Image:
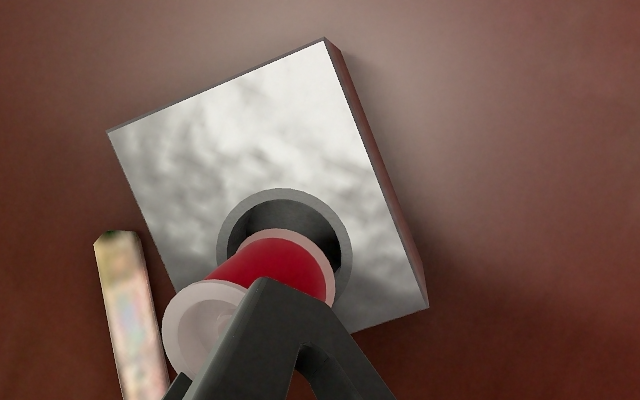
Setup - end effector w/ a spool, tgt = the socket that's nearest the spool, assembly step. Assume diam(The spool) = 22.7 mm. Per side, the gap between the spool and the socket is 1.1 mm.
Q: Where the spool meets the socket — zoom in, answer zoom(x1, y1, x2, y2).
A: zoom(190, 140, 410, 360)
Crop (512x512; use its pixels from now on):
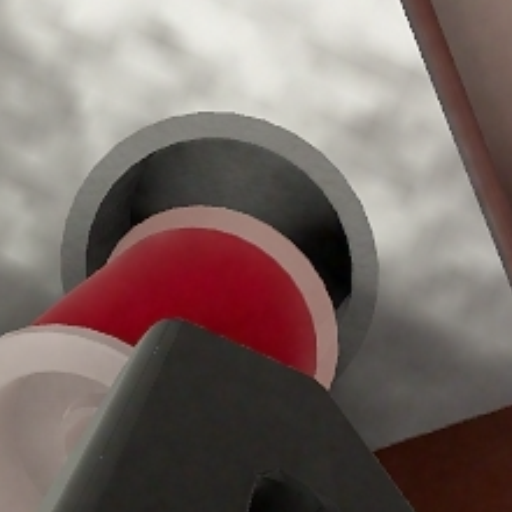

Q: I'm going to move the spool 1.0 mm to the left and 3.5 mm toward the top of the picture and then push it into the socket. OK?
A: Not yet. Swing the spool's tail end 11° to the right and 7° toward the top of the picture, pivoting on its leading end. Then make that move, and guide it straight in.

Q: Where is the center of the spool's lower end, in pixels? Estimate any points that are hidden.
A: [218, 324]

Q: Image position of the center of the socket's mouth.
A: [217, 271]

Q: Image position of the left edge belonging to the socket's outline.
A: [85, 266]

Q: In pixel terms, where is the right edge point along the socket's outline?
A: [352, 275]

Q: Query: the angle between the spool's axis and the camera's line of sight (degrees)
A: 33

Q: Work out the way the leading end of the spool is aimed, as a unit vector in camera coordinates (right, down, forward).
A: [0.32, -0.28, 0.91]

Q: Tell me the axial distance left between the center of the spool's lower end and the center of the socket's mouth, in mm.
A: 4.9

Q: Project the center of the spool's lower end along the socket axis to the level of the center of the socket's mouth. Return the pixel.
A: [228, 308]

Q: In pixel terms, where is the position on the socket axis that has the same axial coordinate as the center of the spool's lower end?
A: [207, 285]
